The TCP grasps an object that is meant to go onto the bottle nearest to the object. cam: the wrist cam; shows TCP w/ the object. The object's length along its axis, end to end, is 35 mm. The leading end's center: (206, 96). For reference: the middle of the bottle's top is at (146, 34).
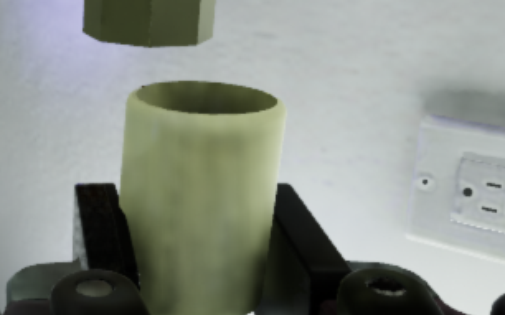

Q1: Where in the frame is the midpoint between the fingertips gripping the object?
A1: (177, 232)
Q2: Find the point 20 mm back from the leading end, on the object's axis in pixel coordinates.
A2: (197, 214)
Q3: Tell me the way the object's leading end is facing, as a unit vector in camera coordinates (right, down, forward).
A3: [0.02, -0.95, -0.31]
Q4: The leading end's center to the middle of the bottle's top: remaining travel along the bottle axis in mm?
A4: 8 mm
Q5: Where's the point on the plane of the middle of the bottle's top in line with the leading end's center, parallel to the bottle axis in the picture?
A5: (210, 44)
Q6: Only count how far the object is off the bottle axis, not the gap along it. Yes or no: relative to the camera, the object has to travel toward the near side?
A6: No
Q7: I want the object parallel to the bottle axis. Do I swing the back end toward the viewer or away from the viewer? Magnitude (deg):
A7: 0 degrees
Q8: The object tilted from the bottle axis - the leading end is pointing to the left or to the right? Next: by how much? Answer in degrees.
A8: 0 degrees
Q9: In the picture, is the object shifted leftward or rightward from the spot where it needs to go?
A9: It's shifted rightward.
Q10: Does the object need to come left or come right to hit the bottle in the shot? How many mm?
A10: Left, 10 mm
